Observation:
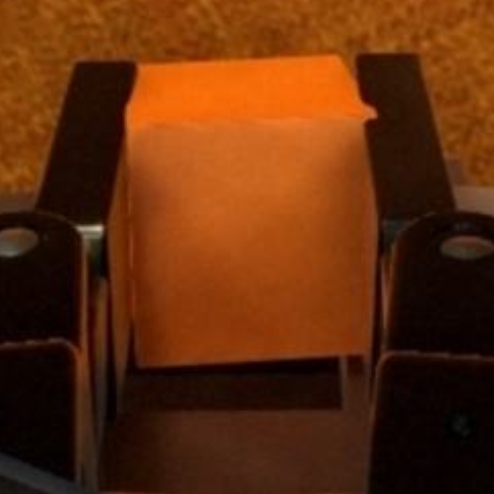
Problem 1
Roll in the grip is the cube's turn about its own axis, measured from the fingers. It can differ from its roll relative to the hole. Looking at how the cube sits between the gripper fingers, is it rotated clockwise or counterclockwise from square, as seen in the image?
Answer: Counterclockwise
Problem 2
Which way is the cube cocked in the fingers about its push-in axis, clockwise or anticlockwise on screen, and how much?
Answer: anticlockwise, 7°
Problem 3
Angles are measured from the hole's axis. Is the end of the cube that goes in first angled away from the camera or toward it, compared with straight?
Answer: toward
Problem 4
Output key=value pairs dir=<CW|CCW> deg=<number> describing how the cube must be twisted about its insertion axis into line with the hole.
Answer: dir=CW deg=7
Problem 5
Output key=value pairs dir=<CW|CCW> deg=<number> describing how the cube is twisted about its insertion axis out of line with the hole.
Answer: dir=CCW deg=7
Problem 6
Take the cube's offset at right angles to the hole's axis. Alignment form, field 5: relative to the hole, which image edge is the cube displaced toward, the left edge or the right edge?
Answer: Right edge
